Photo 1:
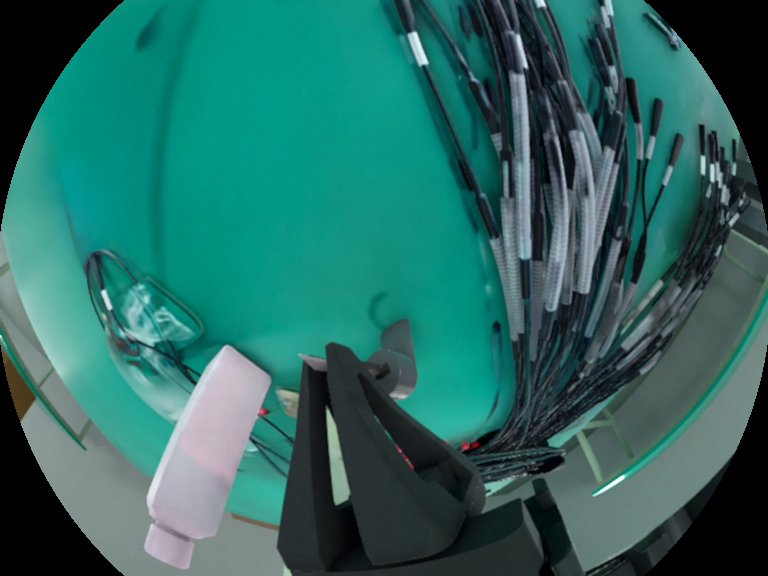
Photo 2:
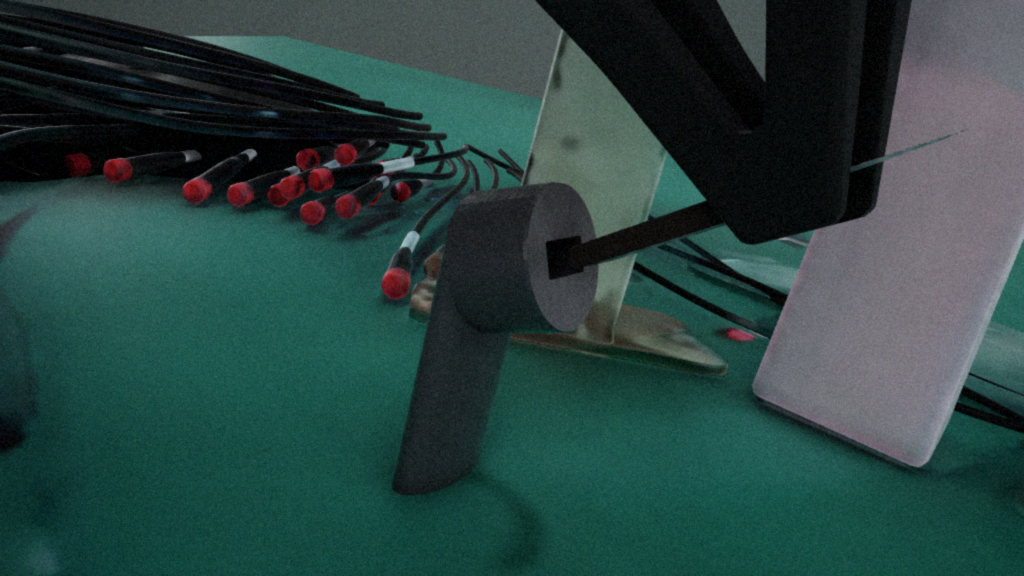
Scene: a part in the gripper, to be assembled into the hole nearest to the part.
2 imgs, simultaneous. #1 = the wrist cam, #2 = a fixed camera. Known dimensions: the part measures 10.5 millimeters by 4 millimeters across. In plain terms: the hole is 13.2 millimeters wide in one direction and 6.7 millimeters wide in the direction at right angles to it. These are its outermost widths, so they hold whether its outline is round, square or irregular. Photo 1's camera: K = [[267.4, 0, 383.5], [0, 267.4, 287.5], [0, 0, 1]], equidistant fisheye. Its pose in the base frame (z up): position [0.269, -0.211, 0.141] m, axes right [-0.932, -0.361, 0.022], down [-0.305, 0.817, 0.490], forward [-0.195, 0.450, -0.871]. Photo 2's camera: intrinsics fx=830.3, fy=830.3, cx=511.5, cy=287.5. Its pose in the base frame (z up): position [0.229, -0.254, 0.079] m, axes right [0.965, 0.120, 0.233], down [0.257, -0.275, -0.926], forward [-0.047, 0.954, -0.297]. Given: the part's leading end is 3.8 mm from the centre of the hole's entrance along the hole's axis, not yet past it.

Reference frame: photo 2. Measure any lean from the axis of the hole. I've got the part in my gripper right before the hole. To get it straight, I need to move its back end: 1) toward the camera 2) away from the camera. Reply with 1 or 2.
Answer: 2
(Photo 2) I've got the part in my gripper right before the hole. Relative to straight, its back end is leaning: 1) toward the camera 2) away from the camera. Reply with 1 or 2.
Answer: 1
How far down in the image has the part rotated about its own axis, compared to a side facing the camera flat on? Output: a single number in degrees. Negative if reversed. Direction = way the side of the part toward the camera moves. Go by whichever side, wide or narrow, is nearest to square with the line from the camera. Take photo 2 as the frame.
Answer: -3
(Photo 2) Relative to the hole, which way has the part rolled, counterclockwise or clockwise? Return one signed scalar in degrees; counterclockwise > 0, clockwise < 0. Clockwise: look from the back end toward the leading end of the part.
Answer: 0
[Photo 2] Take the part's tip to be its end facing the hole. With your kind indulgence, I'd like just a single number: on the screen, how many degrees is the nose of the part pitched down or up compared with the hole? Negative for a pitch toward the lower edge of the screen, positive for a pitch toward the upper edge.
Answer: -11°
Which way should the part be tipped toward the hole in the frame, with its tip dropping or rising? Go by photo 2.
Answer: rising
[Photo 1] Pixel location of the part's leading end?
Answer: [374, 372]
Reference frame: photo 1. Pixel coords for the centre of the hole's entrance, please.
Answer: [379, 373]
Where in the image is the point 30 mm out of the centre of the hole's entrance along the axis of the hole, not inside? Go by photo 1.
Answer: [338, 362]
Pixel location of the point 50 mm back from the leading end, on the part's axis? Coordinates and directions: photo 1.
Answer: [315, 363]
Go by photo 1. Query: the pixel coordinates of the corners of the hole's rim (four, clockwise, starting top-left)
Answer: [369, 373], [387, 361], [390, 372], [372, 383]
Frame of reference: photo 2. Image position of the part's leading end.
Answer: [585, 256]
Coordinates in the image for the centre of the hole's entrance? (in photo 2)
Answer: [565, 257]
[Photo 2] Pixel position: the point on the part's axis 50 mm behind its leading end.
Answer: [865, 164]
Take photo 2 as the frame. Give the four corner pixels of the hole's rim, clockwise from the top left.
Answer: [545, 241], [580, 235], [584, 271], [549, 280]
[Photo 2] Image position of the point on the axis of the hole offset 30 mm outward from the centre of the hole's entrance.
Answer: [731, 246]
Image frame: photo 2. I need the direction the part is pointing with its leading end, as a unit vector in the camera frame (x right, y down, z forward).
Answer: [-0.69, 0.22, 0.68]
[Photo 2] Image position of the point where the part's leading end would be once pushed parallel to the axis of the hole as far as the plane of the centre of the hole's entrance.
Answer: [566, 257]
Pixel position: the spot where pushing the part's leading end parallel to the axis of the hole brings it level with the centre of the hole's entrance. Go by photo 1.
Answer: [379, 373]
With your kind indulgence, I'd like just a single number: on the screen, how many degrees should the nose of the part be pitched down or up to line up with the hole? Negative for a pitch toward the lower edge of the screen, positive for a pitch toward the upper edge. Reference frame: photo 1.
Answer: -3°
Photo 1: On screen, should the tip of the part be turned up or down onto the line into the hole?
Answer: down
